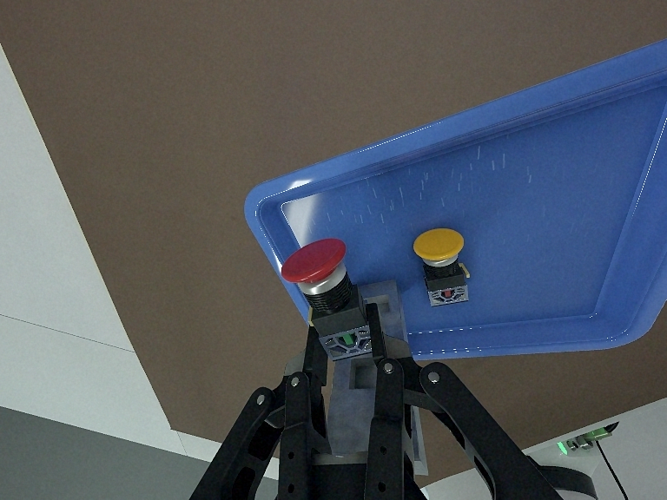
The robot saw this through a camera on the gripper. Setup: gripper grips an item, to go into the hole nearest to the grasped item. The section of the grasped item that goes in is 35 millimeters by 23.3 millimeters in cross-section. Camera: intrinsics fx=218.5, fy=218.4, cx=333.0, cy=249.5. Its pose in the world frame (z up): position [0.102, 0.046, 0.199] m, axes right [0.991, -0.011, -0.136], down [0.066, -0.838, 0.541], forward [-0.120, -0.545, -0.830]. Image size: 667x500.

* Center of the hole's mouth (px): [371, 371]
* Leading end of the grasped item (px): [356, 343]
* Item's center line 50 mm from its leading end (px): [329, 290]
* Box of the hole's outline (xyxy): [348, 355, 396, 389]
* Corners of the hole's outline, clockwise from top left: [351, 358], [393, 355], [396, 387], [348, 389]
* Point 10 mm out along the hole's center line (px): [368, 364]
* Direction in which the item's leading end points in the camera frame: [0.37, 0.83, 0.42]
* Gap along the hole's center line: 33.1 mm
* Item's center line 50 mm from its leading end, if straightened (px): [329, 293]
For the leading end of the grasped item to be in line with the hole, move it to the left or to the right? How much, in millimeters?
Right, 0.2 mm
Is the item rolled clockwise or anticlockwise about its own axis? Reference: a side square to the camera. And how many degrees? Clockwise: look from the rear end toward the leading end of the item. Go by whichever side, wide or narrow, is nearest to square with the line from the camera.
Clockwise, 19°
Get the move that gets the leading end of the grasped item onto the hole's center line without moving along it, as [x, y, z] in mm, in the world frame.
[1.4, 0.5, 2.4]
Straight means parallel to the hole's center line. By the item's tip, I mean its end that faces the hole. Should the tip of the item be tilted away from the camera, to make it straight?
Yes
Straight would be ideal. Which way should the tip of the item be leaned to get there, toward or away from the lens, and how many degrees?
Away from the lens, 3°
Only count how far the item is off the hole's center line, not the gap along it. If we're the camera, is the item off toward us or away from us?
away from us
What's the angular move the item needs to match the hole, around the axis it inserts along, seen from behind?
8 degrees clockwise
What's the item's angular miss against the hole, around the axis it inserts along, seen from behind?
8 degrees counterclockwise
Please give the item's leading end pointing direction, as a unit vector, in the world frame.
[0.37, -0.93, 0.05]
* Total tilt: 3°
